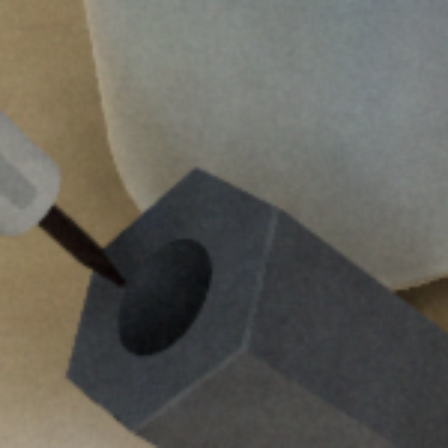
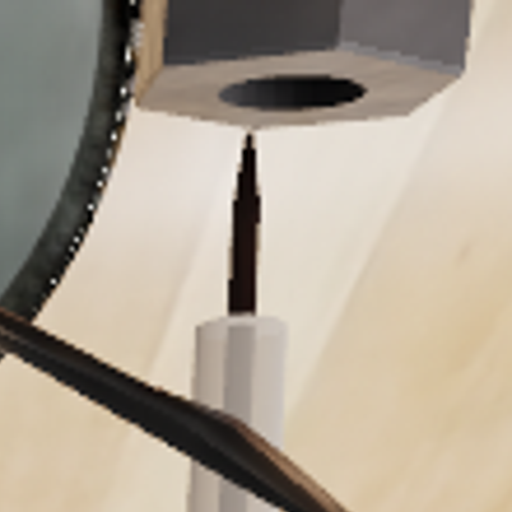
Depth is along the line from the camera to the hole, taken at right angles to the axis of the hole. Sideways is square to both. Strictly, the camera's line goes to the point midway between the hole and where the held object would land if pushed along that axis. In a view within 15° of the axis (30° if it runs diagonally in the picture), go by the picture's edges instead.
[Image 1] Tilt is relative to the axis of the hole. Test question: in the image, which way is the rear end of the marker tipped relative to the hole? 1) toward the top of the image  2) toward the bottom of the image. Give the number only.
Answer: 1
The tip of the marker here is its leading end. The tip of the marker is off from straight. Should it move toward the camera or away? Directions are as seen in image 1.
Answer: toward
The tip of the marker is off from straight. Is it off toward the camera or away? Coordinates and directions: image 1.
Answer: away
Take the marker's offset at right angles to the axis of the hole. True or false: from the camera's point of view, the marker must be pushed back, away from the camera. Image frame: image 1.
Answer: False
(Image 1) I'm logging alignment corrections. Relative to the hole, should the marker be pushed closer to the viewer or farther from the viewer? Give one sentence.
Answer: It should be pushed closer to the viewer.
